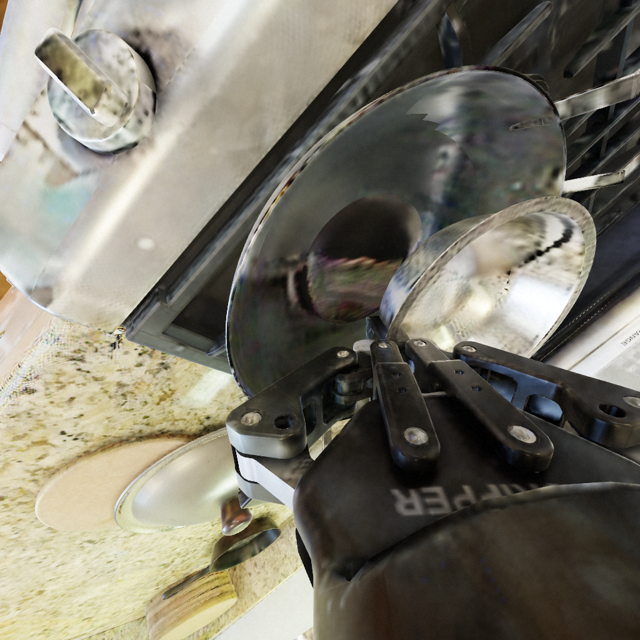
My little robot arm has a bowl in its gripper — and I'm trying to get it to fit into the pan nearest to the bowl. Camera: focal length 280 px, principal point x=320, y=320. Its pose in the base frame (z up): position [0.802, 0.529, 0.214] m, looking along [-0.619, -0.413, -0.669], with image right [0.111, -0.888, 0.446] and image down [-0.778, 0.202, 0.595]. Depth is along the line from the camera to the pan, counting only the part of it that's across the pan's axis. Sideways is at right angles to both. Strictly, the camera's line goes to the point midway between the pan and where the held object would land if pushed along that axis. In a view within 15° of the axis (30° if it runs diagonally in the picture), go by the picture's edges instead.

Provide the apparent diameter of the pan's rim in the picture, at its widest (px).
413 px
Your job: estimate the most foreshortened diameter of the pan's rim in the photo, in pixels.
236 px
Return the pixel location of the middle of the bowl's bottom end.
x=431, y=288
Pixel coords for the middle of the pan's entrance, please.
x=409, y=307
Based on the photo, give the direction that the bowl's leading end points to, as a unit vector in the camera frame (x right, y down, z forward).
[-0.34, -0.55, 0.77]
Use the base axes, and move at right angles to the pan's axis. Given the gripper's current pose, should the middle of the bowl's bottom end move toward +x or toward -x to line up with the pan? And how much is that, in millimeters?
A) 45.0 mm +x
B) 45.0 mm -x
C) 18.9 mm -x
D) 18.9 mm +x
C
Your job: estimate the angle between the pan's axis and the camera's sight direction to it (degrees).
58°
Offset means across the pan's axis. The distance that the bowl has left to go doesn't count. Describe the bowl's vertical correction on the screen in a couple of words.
Move it down
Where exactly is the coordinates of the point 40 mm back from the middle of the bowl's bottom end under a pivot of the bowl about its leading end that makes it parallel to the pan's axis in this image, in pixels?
x=479, y=322
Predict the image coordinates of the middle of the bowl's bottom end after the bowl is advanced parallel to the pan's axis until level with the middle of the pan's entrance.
x=426, y=283
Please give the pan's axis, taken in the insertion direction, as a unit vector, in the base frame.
[0.00, 0.00, -1.00]
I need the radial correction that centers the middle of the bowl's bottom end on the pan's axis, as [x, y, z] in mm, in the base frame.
[-18.9, 7.9, 0.0]
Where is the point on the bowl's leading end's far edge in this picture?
x=454, y=307
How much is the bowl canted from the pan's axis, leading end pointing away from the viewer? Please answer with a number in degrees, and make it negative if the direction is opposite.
9
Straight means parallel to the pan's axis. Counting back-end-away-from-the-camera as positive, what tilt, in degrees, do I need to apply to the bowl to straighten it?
9 degrees
